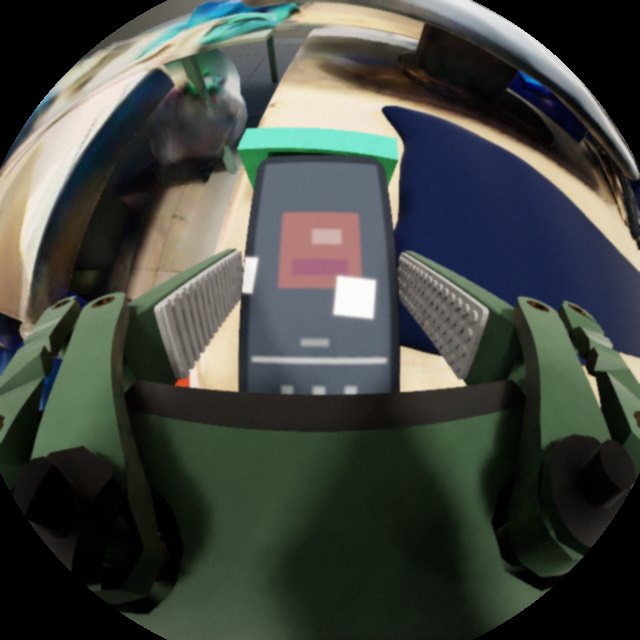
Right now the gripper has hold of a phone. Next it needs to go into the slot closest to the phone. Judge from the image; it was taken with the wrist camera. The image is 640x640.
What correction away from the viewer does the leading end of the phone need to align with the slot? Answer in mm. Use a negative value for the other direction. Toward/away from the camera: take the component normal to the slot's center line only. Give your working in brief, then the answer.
Leading end at (321, 158), slot at (321, 159)
Gap along the axis ≈ 24.2 mm
Pushed straight in, it lands at (325, 134)
Its miss has a component of 25.2 px toward the viewer
Scale that way ≈ 0.99 px/mm
Offset = 25.2 / 0.99 = 25.5 mm
Answer: 25.5
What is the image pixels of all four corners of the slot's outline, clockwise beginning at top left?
(266, 151), (377, 160), (374, 172), (269, 164)
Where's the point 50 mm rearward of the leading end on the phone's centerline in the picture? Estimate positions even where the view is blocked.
(320, 226)
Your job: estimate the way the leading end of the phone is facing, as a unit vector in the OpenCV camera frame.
[0.01, -0.99, 0.13]
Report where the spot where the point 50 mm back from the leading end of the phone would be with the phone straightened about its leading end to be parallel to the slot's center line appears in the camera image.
(310, 225)
